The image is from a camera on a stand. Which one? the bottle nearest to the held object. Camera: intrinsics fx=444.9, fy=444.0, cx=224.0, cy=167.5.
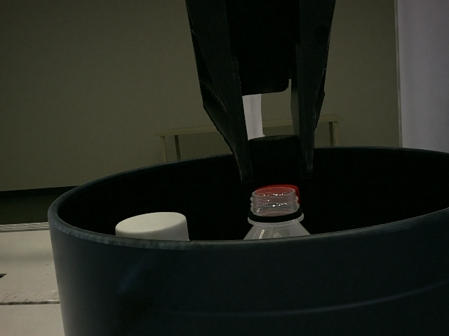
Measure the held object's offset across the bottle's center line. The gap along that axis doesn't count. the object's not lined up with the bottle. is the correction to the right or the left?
to the left
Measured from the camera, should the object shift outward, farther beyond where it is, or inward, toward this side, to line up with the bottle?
Inward
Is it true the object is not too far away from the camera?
No
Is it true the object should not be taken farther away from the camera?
Yes
